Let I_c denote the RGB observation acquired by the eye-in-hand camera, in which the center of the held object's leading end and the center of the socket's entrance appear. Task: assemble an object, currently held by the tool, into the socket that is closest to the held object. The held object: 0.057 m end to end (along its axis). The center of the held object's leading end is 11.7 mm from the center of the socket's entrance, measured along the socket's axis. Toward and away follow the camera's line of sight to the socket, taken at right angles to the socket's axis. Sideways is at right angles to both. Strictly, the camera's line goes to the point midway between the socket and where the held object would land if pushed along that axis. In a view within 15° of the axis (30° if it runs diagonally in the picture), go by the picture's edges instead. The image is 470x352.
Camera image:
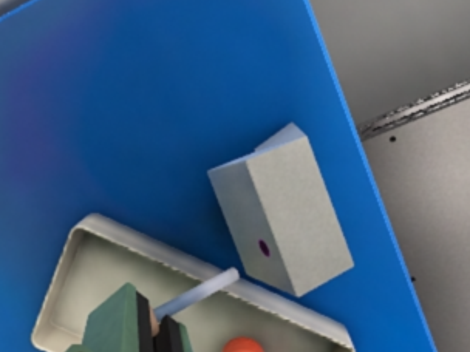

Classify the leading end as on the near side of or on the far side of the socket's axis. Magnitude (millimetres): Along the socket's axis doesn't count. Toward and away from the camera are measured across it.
Far side, 15 mm
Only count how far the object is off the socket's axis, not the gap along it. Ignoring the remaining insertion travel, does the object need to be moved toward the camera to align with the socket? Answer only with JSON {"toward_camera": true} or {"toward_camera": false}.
{"toward_camera": true}
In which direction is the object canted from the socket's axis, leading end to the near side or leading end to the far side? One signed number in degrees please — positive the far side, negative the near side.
-1
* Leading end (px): (237, 272)
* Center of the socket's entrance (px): (264, 248)
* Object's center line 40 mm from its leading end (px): (156, 314)
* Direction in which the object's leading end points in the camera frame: [0.88, -0.37, 0.31]
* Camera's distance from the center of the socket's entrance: 17.1 cm
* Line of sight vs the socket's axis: 69°
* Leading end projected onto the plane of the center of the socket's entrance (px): (258, 261)
